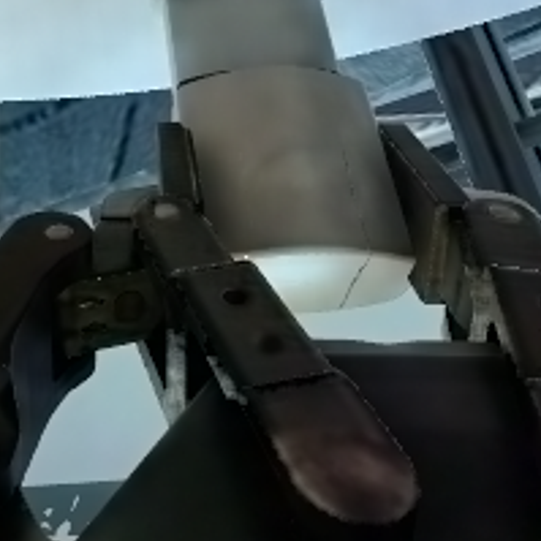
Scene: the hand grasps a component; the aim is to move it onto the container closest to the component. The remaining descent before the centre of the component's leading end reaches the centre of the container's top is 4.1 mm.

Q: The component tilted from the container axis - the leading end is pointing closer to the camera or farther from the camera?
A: Farther
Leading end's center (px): [266, 106]
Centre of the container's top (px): [255, 92]
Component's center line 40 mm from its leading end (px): [294, 260]
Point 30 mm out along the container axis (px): [278, 211]
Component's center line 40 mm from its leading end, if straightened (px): [299, 273]
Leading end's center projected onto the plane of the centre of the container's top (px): [263, 91]
